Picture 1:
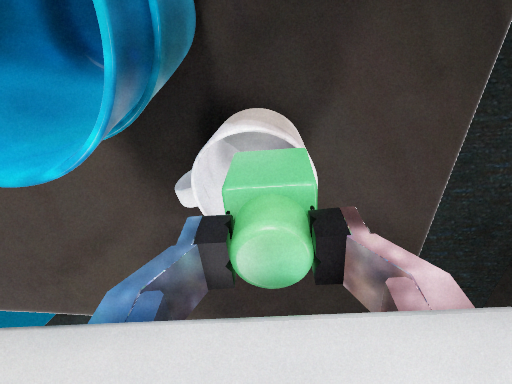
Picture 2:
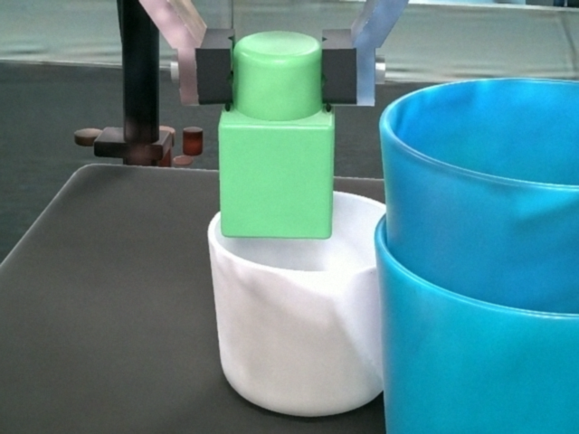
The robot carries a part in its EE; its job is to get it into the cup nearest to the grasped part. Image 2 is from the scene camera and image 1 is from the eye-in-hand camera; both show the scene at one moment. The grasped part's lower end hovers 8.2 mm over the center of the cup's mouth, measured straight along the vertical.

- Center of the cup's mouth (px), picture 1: (252, 189)
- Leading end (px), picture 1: (272, 182)
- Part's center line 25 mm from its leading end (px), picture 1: (271, 211)
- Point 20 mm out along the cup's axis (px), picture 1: (249, 213)
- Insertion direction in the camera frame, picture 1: [0.06, -0.53, 0.84]
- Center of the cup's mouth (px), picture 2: (312, 230)
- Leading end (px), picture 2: (278, 214)
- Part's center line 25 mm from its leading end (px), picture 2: (278, 136)
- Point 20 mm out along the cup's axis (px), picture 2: (314, 168)
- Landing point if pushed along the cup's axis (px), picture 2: (278, 240)
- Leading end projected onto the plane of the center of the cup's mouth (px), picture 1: (272, 173)
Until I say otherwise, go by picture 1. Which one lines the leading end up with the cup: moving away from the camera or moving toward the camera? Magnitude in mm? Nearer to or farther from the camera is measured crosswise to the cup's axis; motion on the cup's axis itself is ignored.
Away, 9.7 mm
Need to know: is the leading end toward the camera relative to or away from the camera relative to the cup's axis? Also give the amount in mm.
Toward, 9.7 mm
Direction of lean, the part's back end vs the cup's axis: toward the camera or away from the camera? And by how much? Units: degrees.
Toward, 5 degrees
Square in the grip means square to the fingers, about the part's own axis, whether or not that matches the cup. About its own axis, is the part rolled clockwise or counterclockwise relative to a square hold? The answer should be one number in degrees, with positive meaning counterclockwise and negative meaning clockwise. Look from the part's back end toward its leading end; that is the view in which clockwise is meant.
0
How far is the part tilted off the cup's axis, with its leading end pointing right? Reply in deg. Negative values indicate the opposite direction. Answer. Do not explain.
0
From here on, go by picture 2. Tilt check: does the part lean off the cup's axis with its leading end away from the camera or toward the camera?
Away
